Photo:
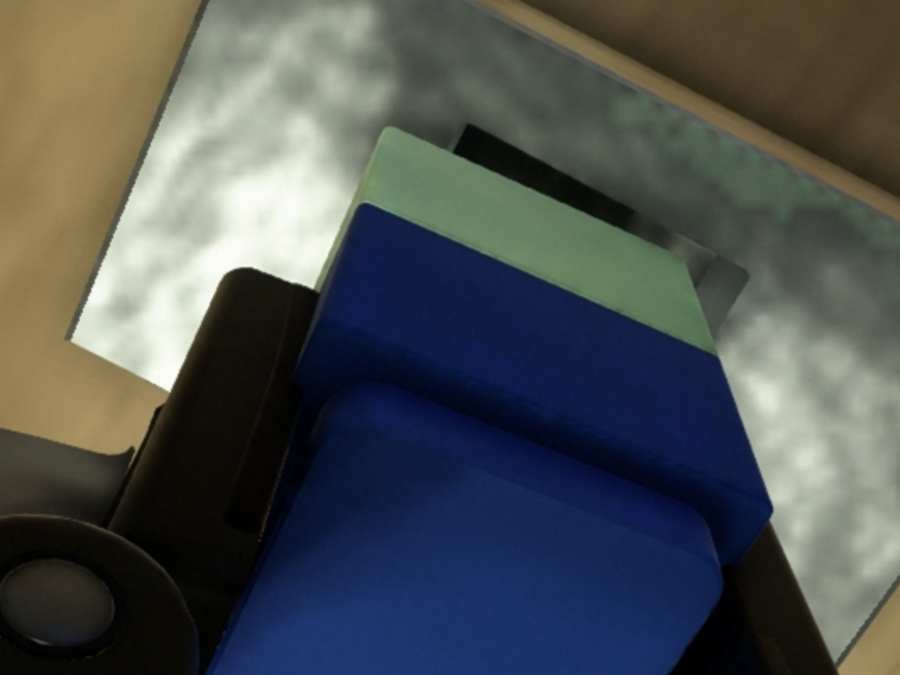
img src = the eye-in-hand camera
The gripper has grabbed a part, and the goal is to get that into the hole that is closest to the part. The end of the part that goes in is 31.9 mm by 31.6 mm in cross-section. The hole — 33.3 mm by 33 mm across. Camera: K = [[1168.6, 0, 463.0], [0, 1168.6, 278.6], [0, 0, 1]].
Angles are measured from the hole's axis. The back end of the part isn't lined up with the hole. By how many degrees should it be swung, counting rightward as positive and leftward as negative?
-7.3°
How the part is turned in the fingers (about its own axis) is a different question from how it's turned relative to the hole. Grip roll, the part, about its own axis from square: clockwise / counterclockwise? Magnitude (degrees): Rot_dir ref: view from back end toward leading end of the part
0.8 degrees clockwise
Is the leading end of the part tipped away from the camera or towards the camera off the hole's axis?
Towards
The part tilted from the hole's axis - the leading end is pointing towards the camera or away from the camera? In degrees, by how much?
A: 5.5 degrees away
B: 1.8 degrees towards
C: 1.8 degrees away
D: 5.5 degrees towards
D
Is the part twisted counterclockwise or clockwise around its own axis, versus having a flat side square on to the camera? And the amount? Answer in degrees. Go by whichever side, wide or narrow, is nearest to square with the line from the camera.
22.8 degrees clockwise
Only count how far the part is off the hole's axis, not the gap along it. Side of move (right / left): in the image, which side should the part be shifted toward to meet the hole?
Right
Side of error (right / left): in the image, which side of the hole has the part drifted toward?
Left
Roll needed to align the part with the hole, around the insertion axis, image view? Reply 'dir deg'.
cw 1.5
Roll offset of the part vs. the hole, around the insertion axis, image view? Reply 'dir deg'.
ccw 1.5
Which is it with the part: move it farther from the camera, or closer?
Move it farther from the camera, 1.2 mm.
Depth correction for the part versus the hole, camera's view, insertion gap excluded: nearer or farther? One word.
farther
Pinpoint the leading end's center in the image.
(469, 329)
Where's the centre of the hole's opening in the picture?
(532, 332)
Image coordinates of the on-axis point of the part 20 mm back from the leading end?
(466, 436)
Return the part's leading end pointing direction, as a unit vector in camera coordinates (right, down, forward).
[0.02, -0.40, 0.91]
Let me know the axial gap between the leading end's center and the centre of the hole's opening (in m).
0.0071
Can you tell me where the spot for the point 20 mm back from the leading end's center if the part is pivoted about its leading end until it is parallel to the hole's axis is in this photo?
(441, 408)
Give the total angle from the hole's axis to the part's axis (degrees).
9.2
